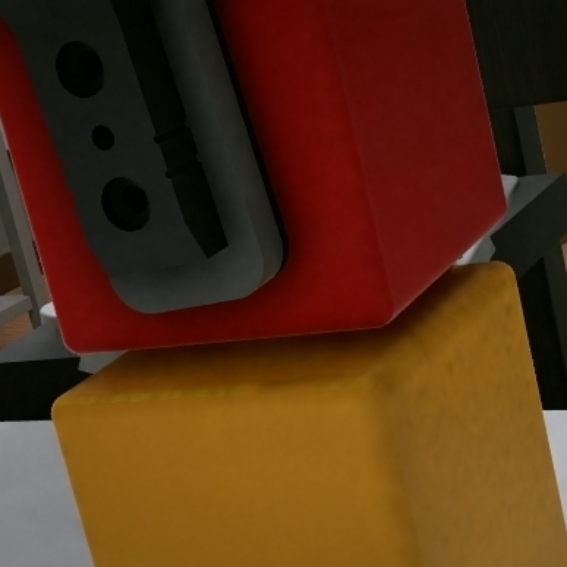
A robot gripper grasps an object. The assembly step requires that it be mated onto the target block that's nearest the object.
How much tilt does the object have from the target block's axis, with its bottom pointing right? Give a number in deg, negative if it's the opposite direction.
0
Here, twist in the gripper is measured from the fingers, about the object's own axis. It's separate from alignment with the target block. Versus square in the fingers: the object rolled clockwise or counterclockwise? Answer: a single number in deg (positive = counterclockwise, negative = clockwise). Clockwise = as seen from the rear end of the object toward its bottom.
2
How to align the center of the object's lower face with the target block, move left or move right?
left
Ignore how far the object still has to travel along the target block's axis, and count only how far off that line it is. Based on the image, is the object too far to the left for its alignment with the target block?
No
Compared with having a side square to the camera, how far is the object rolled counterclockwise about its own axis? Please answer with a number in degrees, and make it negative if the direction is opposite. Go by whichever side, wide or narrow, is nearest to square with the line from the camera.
-29
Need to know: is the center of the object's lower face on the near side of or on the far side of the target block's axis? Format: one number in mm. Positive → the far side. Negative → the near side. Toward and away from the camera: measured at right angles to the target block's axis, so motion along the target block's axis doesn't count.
10.2
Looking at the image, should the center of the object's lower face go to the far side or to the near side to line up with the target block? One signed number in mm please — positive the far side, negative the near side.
-10.2
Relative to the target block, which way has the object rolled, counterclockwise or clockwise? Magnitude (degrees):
counterclockwise, 2°
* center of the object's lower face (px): (296, 286)
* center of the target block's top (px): (286, 325)
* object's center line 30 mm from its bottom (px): (243, 70)
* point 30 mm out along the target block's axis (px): (232, 101)
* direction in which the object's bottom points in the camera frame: [0.23, 0.94, 0.26]
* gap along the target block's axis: 2.2 mm
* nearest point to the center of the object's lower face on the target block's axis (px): (282, 309)
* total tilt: 0°
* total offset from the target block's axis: 10.5 mm
